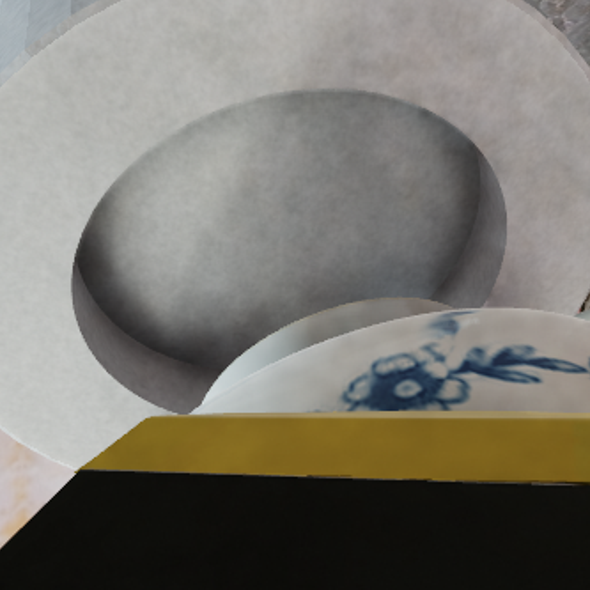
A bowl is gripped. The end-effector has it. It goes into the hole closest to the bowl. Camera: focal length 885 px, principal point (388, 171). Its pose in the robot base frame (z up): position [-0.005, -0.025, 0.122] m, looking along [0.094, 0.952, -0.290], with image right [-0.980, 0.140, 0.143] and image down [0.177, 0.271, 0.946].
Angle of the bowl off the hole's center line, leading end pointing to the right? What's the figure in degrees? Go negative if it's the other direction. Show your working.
Leading end at (343, 389)
10 mm back along its center line: (361, 441)
If it were straight, that would be at (357, 437)
The difference has a component of 2.8 px to the right
At about 6.29 px/mm, that's 2.8 / 6.29 = 0.4 mm
Its back end leans asin(0.4 / 10) = 2° that way, so its leading end points to the left
Answer: -2

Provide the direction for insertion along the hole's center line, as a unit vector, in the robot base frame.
[0.23, 0.55, -0.80]

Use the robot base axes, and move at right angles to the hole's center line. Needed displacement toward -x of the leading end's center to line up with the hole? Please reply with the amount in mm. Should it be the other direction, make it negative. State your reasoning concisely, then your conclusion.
Move to the right ≈ -1.5 mm, along [-0.97, 0.17, -0.16]
Move further from the camera ≈ -21.2 mm, along [0.06, 0.82, 0.57]
x: -1.5 × -0.97 + -21.2 × 0.06 = 0.2 mm
Answer: -0.2

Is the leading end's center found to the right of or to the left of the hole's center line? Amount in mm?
right, 1.5 mm

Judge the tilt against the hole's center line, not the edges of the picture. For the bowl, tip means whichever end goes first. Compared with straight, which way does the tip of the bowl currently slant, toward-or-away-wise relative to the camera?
Toward the camera

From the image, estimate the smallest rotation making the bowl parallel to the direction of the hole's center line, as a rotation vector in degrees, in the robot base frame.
[9, 0, 3]

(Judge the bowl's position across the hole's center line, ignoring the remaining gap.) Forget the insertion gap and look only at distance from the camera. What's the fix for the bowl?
Move it toward the camera.

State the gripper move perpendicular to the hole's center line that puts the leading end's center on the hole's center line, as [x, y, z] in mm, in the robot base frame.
[0.3, -17.6, -11.9]

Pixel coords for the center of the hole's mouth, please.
(302, 278)

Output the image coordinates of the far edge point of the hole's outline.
(340, 411)

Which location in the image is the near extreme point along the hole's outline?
(250, 98)

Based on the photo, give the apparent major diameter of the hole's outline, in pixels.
443 px

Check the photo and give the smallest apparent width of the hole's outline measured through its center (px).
324 px

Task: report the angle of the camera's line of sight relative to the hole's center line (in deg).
44°

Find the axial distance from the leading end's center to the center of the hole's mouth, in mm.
6.4 mm

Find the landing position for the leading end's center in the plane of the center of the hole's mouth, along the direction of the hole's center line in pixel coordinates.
(335, 361)
